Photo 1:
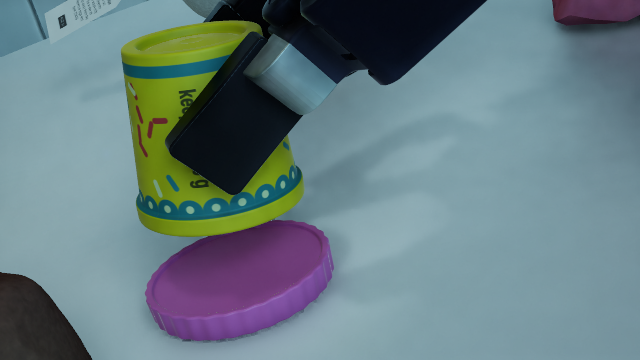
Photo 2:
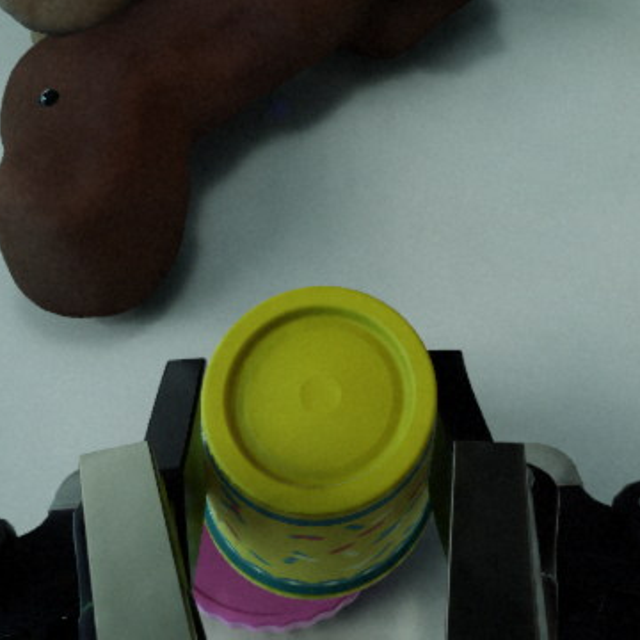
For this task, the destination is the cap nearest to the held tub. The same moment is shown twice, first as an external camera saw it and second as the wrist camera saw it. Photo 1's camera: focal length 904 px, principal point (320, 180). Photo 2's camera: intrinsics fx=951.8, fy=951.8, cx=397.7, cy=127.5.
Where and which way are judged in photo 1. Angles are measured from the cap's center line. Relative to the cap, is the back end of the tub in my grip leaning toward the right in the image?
Yes
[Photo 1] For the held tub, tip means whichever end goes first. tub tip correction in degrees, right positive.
7
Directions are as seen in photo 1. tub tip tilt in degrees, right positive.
-7
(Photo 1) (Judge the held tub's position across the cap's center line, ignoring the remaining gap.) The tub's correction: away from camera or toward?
Toward the camera.
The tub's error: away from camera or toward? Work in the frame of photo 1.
Away from the camera.
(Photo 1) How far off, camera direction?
8.9 mm too far from the camera.
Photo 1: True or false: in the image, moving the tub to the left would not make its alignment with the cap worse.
True
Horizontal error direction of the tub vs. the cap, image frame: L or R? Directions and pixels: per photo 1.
R
